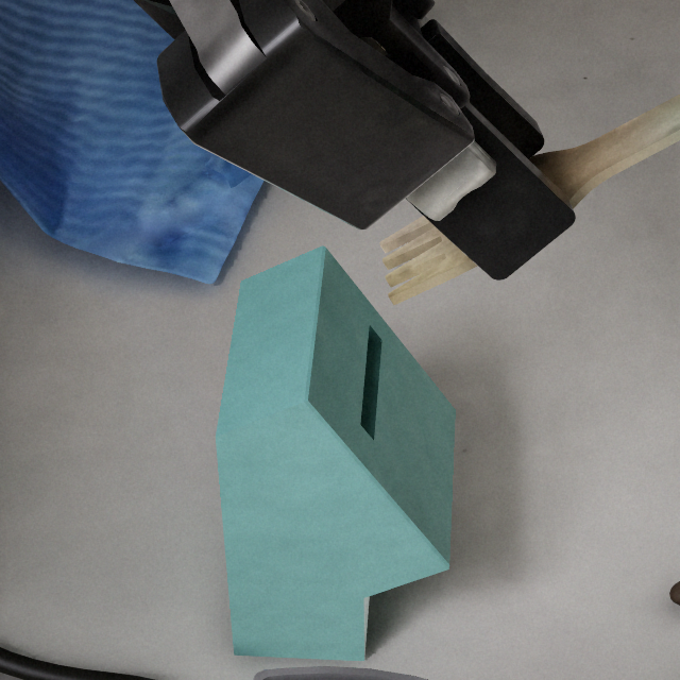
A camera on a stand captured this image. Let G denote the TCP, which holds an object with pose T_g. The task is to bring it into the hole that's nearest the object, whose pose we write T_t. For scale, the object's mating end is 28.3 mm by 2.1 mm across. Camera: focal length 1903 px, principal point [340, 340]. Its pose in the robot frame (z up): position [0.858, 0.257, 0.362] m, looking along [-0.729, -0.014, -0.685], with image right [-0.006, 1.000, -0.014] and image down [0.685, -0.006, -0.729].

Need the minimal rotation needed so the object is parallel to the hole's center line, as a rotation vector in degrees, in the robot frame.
[3, 6, -11]
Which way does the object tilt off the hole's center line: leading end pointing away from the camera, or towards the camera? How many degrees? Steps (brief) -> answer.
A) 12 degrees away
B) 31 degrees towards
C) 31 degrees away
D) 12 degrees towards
If it were straight, the object would be seen about 68° from end-on
It's seen about 80° from end-on
Its rear end leans 80 - 68 = 12° away from the camera, so its leading end points towards the camera
So: D
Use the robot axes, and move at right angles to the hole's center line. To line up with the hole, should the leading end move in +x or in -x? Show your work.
Move down in the image ≈ 20.6 mm, along [0.63, 0.37, -0.68]
Move away from the camera ≈ 9.1 mm, along [-0.77, 0.37, -0.52]
x: 20.6 × 0.63 + 9.1 × -0.77 = 6.0 mm
So: +x
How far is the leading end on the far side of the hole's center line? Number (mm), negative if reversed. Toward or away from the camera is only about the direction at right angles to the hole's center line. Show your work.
Leading end at [386, 273], hole at [371, 381]
Gap along the axis ≈ 16.6 mm
Pushed straight in, it lands at [320, 300]
Its miss has a component of 16.8 px towards the camera
Scale that way ≈ 1.85 px/mm
Offset = 16.8 / 1.85 = 9.1 mm
So: -9.1
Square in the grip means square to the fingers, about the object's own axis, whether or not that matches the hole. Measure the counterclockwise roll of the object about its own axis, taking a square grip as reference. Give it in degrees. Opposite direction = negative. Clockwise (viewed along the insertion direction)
-7
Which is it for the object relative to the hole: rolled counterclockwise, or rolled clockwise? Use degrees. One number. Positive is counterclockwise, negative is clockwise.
-7
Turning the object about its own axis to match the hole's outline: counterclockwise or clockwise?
Counterclockwise
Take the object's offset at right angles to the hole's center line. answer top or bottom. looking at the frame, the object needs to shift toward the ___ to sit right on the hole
bottom
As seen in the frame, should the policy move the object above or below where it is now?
Below
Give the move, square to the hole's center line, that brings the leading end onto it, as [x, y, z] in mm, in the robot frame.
[6.0, 10.9, -18.7]
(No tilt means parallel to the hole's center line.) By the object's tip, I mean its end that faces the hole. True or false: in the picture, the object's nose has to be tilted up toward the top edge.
True
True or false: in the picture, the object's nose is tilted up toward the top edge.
False
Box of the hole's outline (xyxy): [360, 324, 382, 440]
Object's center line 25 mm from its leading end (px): [489, 218]
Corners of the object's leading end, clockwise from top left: [379, 241], [384, 249], [393, 306], [388, 298]
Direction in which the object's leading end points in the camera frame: [-0.86, 0.46, 0.22]
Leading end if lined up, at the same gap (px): [436, 355]
